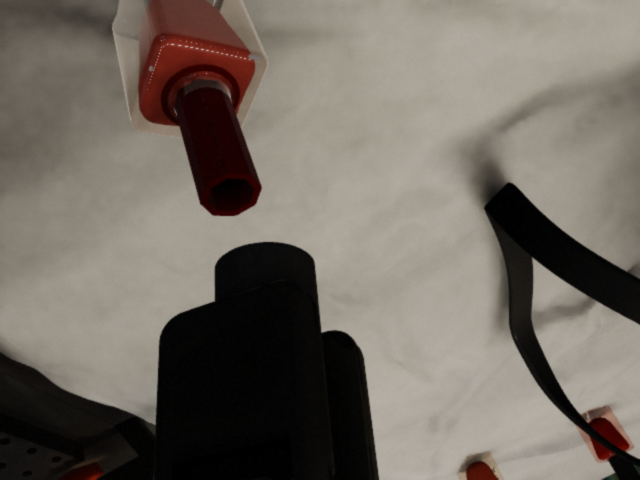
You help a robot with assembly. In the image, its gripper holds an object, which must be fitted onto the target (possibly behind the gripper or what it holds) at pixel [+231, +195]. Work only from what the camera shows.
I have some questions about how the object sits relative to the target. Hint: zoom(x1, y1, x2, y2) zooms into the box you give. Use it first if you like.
zoom(70, 0, 400, 330)
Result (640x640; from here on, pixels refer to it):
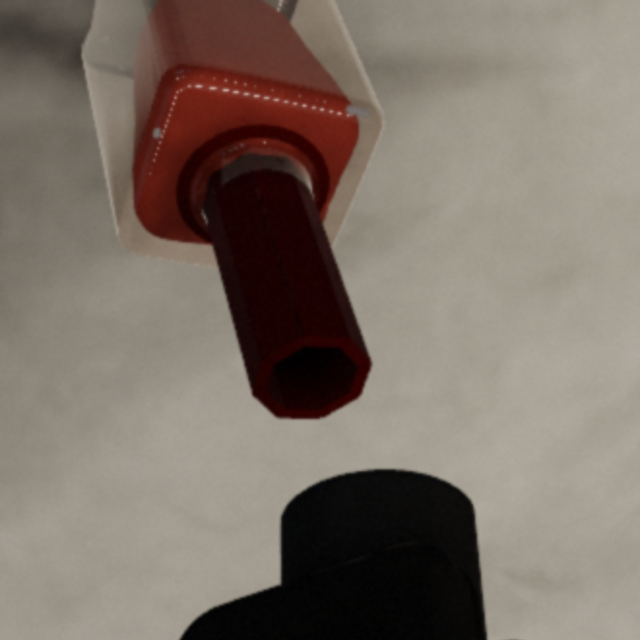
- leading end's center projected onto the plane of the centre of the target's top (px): (314, 320)
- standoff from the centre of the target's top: 0.0256 m

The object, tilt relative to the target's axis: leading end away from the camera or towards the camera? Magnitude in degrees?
6 deg towards

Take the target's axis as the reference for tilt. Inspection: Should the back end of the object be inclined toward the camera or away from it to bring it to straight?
The back end should be inclined 6° toward the camera.
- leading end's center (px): (378, 518)
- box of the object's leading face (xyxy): [280, 467, 474, 563]
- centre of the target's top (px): (312, 379)
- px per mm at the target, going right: 9.7

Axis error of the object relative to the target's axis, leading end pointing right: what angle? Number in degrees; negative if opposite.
13

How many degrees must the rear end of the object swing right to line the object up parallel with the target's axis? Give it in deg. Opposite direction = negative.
13
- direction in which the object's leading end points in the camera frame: [-0.09, -0.85, 0.53]

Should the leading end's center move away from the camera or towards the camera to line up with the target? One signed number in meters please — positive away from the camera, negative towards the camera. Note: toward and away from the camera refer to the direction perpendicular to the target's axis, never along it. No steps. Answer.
0.0080
